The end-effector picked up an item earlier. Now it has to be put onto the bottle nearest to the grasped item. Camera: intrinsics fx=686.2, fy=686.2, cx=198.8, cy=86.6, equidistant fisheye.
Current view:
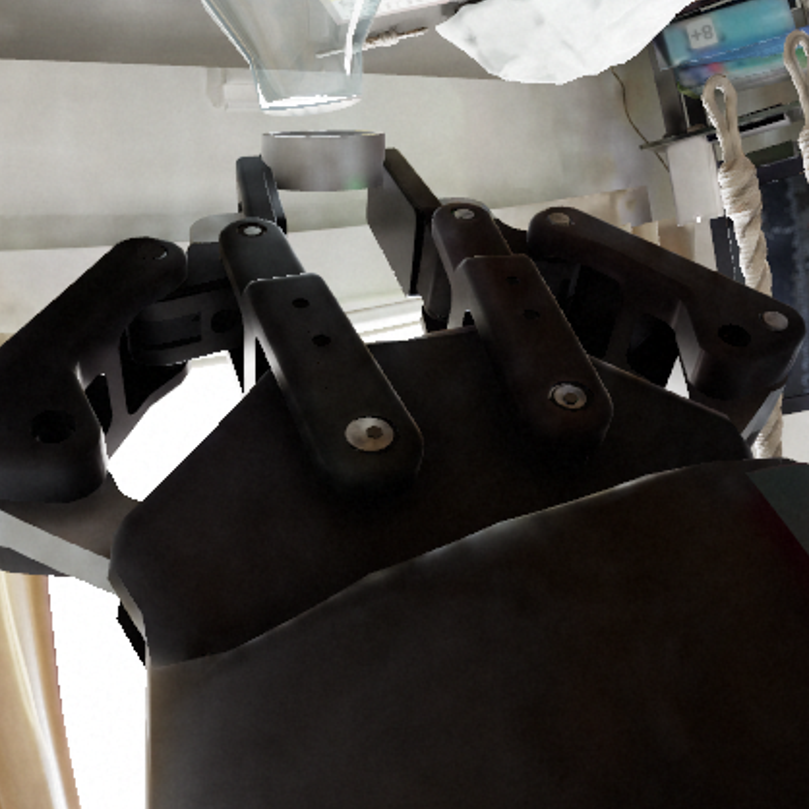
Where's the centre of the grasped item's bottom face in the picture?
(323, 133)
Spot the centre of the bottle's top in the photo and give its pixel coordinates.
(312, 103)
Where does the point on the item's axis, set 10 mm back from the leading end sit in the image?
(323, 175)
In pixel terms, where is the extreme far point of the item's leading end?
(324, 130)
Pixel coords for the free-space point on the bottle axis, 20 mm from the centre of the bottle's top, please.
(322, 185)
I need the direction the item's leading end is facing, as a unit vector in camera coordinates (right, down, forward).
[-0.02, -1.00, 0.02]
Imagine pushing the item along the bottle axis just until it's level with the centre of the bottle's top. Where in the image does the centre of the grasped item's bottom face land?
(318, 102)
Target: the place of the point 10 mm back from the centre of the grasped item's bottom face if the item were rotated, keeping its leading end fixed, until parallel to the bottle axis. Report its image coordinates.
(328, 174)
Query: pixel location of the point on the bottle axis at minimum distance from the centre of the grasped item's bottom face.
(316, 134)
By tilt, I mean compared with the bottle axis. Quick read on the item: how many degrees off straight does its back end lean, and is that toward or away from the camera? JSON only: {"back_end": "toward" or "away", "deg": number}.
{"back_end": "away", "deg": 14}
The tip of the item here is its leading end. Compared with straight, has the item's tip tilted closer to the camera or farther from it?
Closer to the camera.
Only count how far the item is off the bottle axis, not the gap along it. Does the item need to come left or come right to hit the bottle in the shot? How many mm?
Left, 2 mm
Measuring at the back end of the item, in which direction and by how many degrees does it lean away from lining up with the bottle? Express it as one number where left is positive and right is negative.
+7°
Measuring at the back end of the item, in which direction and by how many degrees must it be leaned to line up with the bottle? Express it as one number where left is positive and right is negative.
-7°
